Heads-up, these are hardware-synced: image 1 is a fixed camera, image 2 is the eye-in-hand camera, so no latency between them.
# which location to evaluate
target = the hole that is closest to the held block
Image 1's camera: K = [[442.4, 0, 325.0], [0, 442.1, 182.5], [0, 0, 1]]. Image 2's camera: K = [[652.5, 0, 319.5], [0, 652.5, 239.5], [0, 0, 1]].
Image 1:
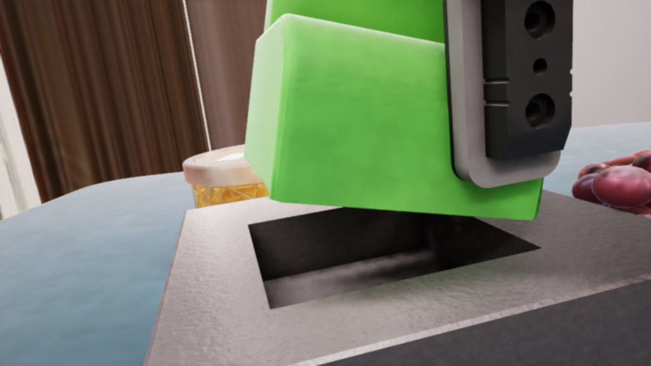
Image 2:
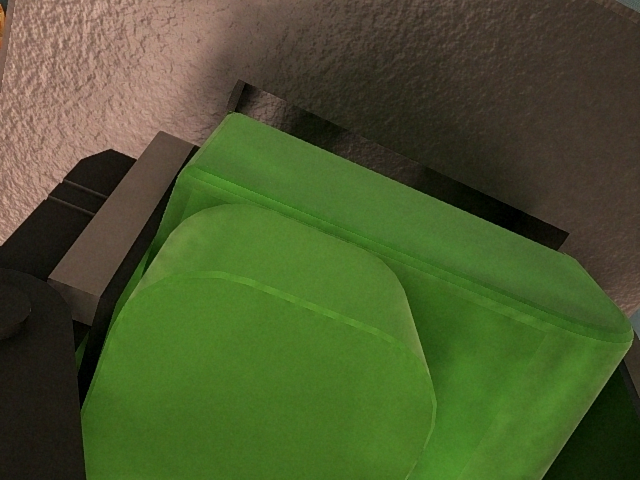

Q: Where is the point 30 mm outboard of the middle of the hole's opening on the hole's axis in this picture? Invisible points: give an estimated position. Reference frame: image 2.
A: (314, 403)
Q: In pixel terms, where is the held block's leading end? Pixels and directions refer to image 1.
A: (365, 183)
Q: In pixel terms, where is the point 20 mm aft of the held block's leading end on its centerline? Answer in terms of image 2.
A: (332, 404)
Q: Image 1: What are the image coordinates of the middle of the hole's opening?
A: (367, 234)
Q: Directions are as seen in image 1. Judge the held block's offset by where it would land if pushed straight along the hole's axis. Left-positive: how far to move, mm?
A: 0.9 mm
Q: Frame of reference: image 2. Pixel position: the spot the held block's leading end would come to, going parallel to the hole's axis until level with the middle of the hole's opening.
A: (338, 289)
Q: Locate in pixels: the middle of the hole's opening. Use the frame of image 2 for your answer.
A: (332, 290)
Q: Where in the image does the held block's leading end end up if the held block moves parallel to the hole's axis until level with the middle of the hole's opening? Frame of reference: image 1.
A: (370, 234)
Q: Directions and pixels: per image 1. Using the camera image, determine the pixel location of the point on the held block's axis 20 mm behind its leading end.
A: (376, 112)
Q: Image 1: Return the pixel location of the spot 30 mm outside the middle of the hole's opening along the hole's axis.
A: (356, 130)
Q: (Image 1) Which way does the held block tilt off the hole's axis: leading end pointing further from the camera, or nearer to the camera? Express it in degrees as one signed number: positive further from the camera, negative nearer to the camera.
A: -4
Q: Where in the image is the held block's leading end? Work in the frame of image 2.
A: (330, 340)
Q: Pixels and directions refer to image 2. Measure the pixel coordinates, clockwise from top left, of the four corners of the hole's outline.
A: (237, 78), (570, 233), (401, 441), (138, 336)
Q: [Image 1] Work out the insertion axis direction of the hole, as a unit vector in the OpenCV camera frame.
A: [0.12, 0.97, 0.21]
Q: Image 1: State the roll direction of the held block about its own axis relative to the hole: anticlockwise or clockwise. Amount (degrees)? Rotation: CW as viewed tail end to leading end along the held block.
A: 1 degree anticlockwise
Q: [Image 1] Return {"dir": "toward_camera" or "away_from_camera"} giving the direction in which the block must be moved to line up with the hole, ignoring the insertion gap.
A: {"dir": "away_from_camera"}
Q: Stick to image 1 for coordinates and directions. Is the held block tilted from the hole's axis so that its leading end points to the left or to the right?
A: left
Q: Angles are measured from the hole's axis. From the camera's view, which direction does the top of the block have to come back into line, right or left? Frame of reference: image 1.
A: Left
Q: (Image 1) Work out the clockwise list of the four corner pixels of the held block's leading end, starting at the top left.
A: (242, 156), (415, 174), (537, 221), (269, 201)
